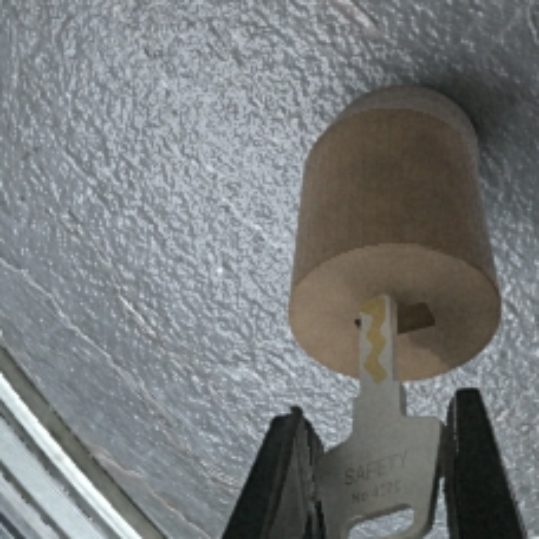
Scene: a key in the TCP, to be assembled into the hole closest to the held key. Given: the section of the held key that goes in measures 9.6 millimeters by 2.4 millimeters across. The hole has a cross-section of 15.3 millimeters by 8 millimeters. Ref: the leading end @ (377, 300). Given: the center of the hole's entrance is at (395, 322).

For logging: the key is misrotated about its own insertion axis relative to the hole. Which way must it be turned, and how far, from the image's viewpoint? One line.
clockwise 11.2 degrees

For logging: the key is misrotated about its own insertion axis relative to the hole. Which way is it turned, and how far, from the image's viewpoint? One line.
counterclockwise 11.2 degrees

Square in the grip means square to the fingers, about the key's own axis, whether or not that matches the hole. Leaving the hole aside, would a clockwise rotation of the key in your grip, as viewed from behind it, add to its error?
No

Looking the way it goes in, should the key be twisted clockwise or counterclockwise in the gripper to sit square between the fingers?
It should be twisted clockwise in the gripper.

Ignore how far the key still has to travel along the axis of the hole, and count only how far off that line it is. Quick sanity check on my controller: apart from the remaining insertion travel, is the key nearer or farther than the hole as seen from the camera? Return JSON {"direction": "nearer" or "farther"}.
{"direction": "nearer"}

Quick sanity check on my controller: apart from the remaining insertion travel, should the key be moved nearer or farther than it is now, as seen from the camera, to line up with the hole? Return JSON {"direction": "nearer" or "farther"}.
{"direction": "farther"}

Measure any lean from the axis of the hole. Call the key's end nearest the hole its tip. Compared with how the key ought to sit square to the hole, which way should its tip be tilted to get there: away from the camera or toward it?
Toward it

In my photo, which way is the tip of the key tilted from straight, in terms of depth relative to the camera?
Away from the camera
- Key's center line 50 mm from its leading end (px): (378, 533)
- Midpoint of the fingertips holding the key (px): (382, 423)
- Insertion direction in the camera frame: [0.00, -0.60, 0.80]
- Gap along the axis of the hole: 0.1 mm
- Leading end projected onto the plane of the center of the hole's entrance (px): (377, 299)
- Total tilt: 2.9 deg
